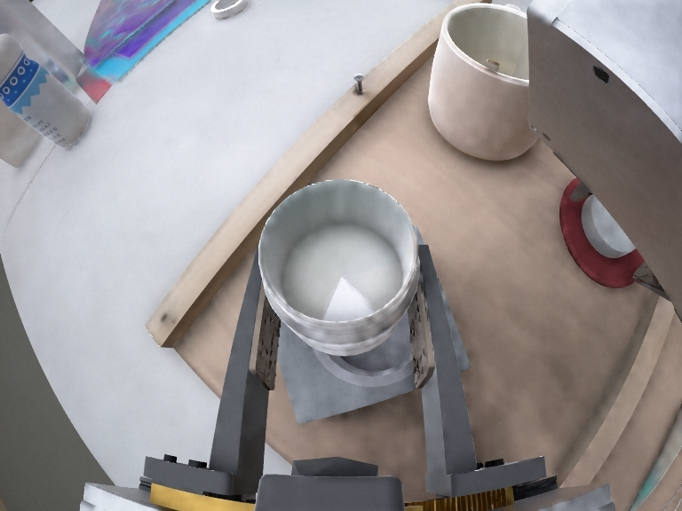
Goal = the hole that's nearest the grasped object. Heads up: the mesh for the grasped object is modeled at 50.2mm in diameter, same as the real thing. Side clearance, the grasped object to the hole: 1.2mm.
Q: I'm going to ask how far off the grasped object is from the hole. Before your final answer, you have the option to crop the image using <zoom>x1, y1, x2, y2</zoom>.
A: <zoom>200, 160, 500, 460</zoom>
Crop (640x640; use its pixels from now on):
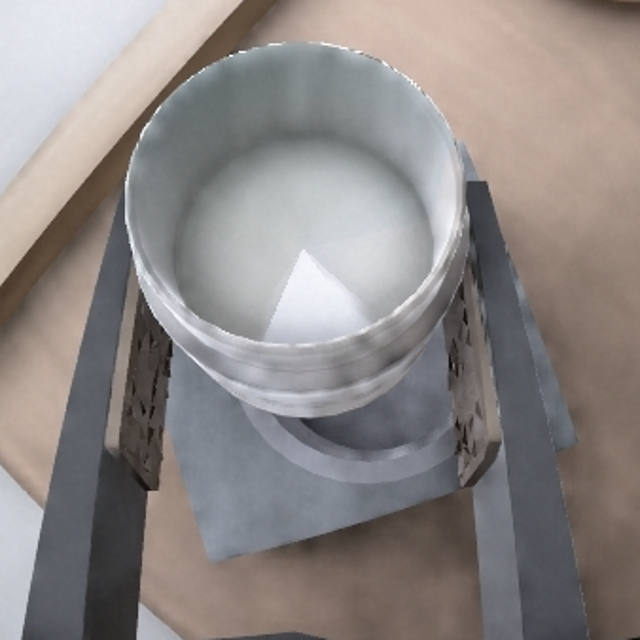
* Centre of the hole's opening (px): (367, 342)
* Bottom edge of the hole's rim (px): (368, 462)
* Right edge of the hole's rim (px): (487, 338)
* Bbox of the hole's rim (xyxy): [249, 225, 487, 461]
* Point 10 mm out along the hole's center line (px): (365, 338)
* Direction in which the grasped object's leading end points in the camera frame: [0.05, 0.40, 0.92]

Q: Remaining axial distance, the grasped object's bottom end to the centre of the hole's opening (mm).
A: Unclear from nearly end-on: about 9 to 25 mm. A side view would settle it.
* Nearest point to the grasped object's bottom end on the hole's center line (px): (363, 335)
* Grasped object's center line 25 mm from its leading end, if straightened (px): (289, 268)
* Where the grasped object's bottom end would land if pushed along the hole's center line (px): (319, 303)

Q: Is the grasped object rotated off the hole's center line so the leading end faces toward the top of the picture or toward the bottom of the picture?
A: Down

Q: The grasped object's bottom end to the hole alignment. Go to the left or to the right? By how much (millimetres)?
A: 10 mm right

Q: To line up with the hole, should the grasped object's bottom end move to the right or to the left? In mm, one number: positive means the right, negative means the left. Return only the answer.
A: 10

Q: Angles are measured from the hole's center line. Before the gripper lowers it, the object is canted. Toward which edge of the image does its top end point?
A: Right

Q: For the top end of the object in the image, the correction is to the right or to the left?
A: left

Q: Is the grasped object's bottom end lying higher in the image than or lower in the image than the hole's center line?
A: Higher
